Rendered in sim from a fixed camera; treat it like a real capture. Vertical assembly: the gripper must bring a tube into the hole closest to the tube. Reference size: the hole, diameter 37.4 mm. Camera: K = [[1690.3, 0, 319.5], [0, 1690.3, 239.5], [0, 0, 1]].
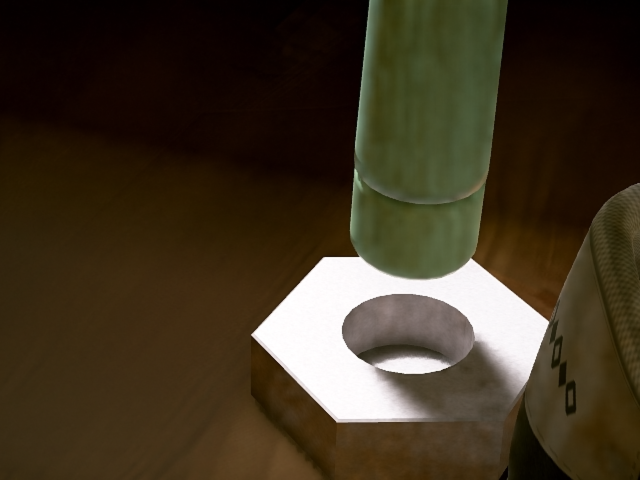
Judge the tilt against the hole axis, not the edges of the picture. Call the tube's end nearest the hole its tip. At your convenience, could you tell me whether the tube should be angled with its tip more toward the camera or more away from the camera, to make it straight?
Toward
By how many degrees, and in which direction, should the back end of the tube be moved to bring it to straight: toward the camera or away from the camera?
4°, away from the camera
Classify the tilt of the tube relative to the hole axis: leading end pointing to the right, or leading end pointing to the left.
Left
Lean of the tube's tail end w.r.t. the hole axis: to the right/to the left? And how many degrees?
2° right
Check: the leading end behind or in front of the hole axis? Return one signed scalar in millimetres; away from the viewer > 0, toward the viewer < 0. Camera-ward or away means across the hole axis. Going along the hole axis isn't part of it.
-0.1
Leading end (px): (412, 243)
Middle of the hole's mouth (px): (408, 332)
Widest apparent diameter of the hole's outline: 134 px
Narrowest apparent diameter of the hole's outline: 80 px
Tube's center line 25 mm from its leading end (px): (420, 168)
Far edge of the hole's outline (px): (410, 293)
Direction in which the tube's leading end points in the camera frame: [-0.05, 0.79, 0.61]
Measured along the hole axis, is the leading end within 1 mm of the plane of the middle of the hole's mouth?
No
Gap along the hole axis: 30.3 mm
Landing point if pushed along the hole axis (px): (406, 332)
